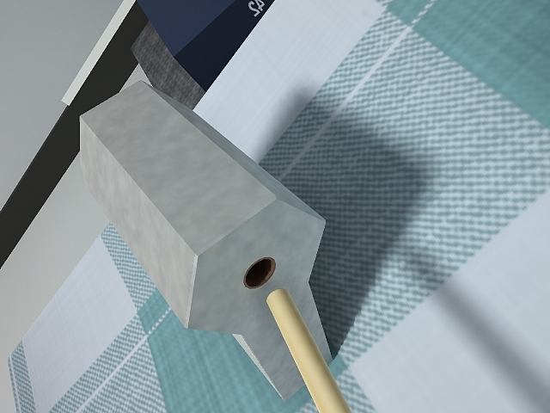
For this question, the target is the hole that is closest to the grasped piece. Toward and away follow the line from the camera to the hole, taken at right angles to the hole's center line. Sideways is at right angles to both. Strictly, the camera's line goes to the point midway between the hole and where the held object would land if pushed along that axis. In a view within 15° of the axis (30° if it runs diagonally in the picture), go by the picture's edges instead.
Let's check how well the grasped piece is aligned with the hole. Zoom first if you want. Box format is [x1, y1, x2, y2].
[210, 210, 370, 370]
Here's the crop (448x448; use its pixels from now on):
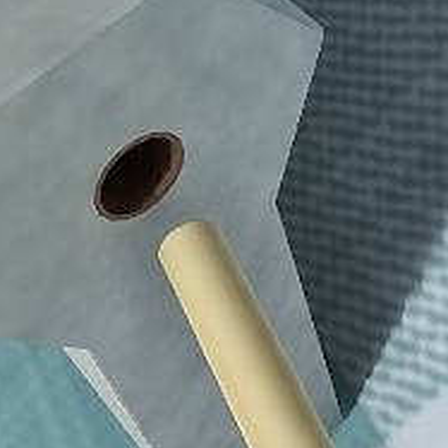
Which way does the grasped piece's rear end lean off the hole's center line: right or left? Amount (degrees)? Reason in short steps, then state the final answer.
Leading end at (187,238)
10 mm back along its center line: (243,351)
If it were straight, that would be at (272,330)
The difference has a component of 35.6 px left
At about 14.83 px/mm, that's 35.6 / 14.83 = 2.4 mm
Its rear end leans asin(2.4 / 10) = 14° that way, so its leading end points right
Final answer: left, 14°
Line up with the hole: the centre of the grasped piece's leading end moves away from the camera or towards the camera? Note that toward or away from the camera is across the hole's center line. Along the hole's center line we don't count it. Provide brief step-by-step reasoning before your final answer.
Leading end at (187,238), hole at (140,176)
Gap along the axis ≈ 3.0 mm
Pushed straight in, it lands at (164,213)
Its miss has a component of 42.8 px away from the camera
Scale that way ≈ 7.79 px/mm
Offset = 42.8 / 7.79 = 5.5 mm
Final answer: towards
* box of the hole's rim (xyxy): [100, 137, 179, 215]
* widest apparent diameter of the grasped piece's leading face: 68 px
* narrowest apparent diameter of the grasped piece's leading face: 37 px
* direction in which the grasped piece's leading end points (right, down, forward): [-0.38, -0.64, 0.67]
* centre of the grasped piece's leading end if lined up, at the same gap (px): (164,202)
